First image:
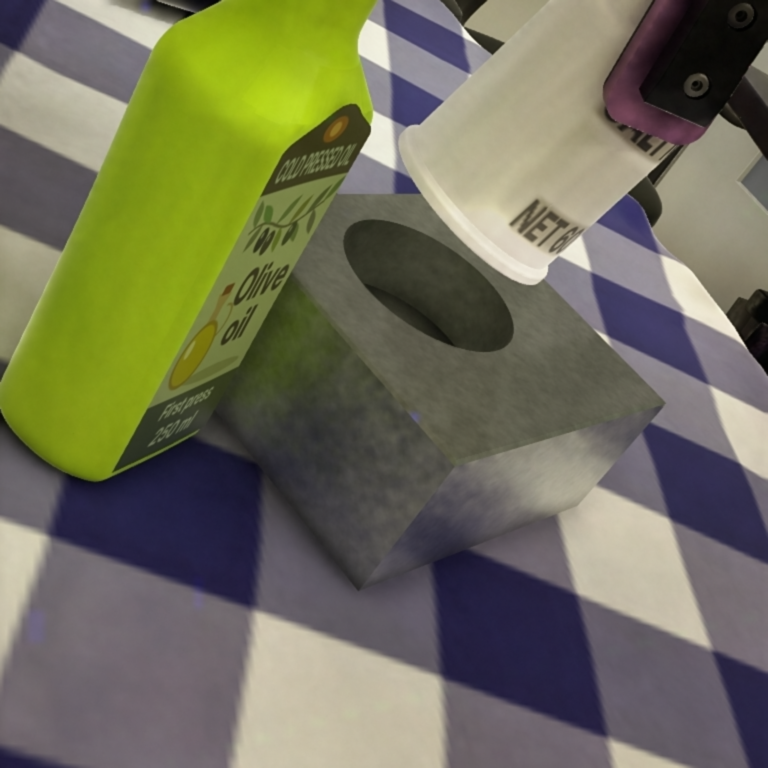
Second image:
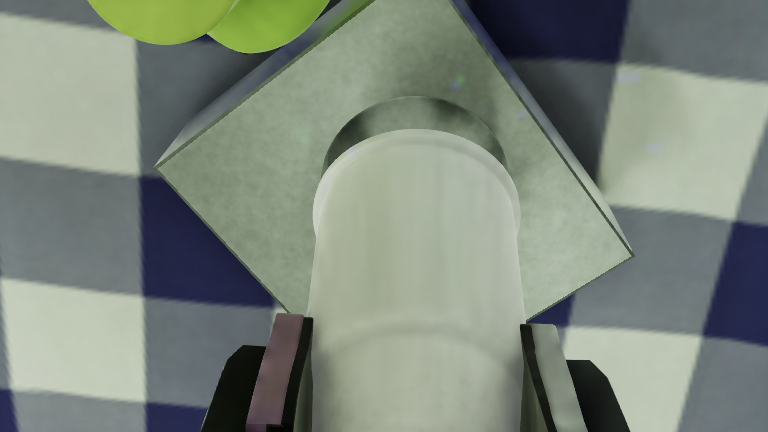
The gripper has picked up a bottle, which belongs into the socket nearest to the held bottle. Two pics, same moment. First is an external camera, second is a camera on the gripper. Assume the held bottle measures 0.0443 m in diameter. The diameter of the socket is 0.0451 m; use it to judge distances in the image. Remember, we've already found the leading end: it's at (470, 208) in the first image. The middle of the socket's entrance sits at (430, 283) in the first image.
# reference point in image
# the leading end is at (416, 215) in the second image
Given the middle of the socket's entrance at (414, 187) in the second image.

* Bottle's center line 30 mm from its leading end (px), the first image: (572, 112)
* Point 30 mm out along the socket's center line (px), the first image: (501, 179)
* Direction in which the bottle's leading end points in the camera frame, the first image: [-0.68, 0.61, 0.41]
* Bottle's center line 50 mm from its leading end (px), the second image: (414, 397)
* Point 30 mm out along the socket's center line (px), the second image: (415, 242)
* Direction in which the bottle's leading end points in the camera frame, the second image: [0.03, -0.62, 0.79]
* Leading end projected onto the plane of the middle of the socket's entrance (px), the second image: (415, 178)
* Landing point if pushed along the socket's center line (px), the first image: (422, 279)
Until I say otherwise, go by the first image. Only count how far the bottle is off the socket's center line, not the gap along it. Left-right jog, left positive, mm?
-2.1 mm
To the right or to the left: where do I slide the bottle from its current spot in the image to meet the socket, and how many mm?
To the right, 2.1 mm
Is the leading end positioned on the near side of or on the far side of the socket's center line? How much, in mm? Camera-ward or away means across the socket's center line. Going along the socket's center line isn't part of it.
Near side, 0.8 mm
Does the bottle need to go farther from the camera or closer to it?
Farther from the camera, by 0.8 mm.
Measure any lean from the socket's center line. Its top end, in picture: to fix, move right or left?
left
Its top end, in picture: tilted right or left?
right
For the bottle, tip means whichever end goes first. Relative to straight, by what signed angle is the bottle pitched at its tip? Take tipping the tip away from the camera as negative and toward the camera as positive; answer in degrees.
+6°
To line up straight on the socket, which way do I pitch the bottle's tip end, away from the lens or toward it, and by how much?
Away from the lens, 6°
